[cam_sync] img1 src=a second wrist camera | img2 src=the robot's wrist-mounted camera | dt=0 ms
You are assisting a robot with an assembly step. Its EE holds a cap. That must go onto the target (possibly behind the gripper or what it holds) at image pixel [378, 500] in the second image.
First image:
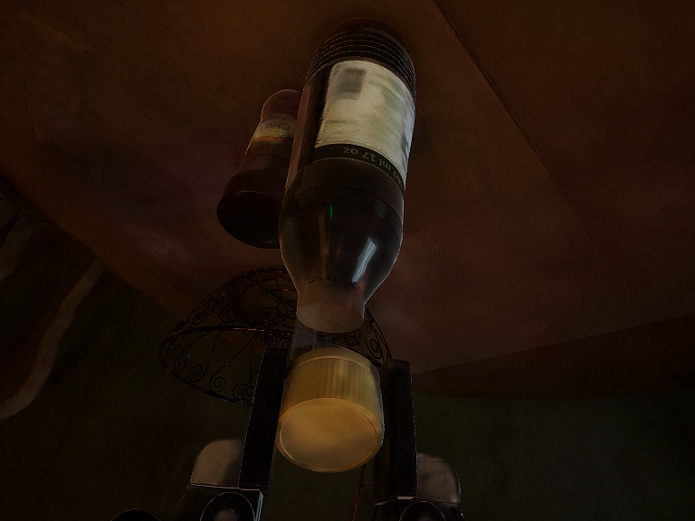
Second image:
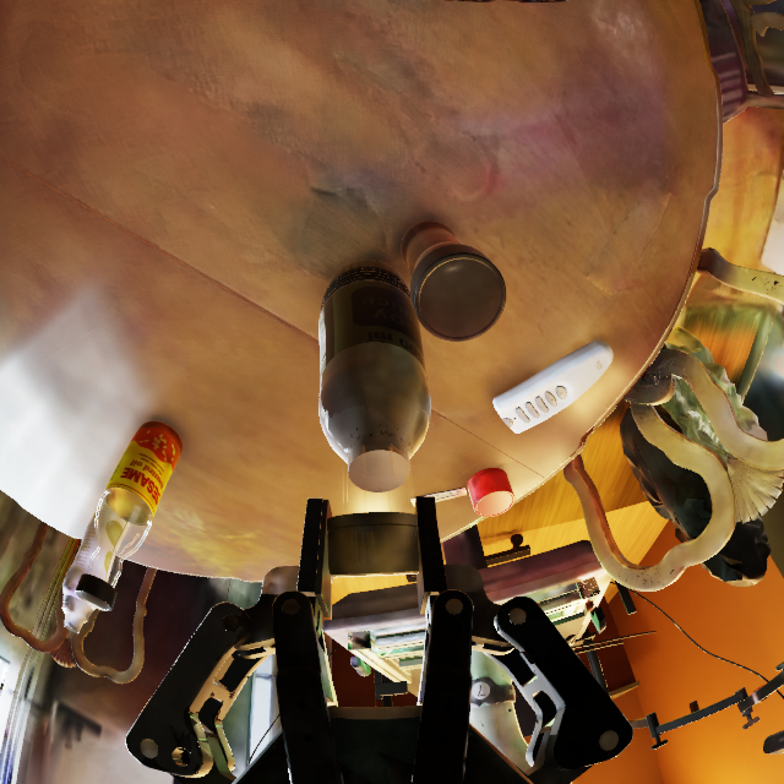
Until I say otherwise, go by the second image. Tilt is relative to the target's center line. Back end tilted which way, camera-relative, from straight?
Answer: Away from the camera.
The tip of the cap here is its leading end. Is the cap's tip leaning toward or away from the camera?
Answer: It's leaning toward the camera.
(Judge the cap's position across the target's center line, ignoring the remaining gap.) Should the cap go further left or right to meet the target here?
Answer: right
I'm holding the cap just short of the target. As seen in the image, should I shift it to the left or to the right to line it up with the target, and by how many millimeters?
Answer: To the right, 2.6 mm
